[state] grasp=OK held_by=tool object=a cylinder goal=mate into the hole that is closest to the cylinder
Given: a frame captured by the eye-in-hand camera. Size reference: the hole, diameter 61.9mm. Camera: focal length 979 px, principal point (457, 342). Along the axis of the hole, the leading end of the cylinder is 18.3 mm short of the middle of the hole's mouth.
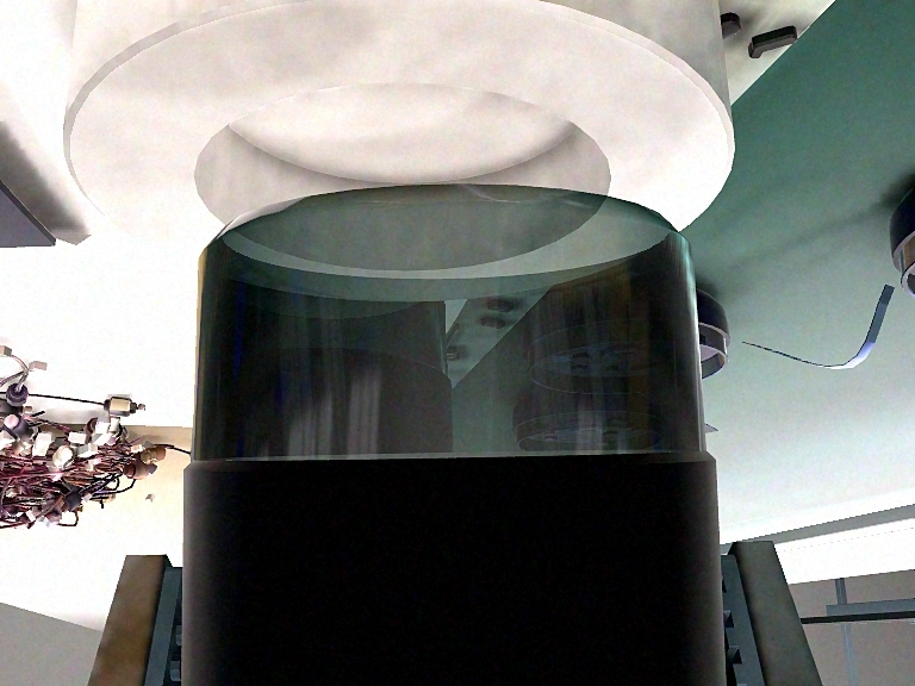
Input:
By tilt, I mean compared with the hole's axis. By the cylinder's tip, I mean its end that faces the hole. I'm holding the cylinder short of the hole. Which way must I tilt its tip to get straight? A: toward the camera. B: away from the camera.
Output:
B
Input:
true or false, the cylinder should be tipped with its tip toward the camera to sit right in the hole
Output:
false
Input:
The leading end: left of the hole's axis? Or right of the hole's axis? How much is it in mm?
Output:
Right, 5.6 mm
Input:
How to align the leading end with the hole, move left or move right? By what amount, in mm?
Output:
Left, 5.6 mm
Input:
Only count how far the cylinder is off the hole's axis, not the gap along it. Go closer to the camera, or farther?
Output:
Farther.
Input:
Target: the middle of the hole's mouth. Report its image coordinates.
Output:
(405, 195)
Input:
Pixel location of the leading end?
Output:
(446, 241)
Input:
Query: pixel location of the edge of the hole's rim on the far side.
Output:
(408, 271)
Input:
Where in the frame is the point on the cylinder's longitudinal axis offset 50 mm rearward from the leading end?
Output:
(454, 659)
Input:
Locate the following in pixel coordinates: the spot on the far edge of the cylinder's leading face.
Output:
(442, 280)
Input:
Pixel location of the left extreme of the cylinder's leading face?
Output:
(215, 244)
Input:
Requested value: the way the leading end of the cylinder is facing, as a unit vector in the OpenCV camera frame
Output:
[-0.02, -0.99, 0.10]
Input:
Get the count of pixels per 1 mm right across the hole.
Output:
6.6
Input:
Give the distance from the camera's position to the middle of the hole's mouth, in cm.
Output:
15.1 cm
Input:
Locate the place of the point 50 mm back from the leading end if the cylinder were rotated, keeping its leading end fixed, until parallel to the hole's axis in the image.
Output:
(454, 670)
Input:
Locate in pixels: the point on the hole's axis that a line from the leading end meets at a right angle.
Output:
(405, 308)
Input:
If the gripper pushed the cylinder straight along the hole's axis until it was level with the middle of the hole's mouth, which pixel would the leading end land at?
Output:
(444, 110)
